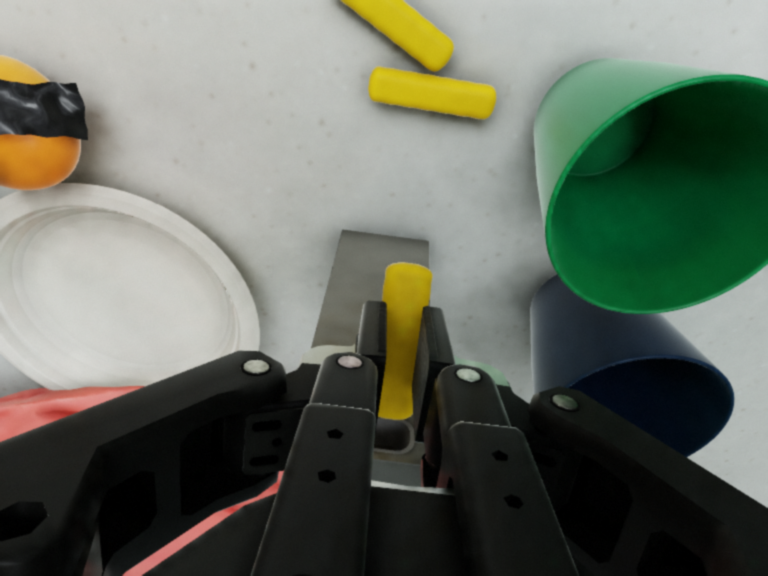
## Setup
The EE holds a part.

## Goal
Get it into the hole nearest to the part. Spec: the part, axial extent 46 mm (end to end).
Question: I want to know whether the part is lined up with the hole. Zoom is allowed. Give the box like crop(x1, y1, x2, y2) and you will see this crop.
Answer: crop(230, 240, 550, 560)
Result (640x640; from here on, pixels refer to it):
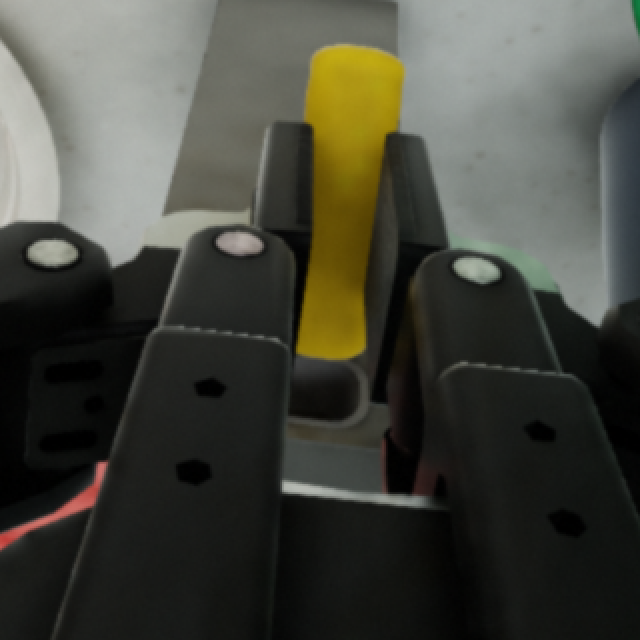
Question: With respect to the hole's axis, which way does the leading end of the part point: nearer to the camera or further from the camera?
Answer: Nearer
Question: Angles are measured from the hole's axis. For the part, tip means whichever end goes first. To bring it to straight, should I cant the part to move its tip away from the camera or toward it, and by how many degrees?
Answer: Tip away from the camera, 33°
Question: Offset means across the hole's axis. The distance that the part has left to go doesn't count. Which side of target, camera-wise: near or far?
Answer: Near.
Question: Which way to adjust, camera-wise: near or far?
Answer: Far.
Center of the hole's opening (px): (311, 388)
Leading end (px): (319, 354)
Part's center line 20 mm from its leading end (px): (337, 221)
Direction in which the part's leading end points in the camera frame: [-0.13, 0.99, 0.07]
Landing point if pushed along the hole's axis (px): (309, 408)
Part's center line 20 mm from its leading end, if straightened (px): (336, 259)
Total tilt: 33 degrees
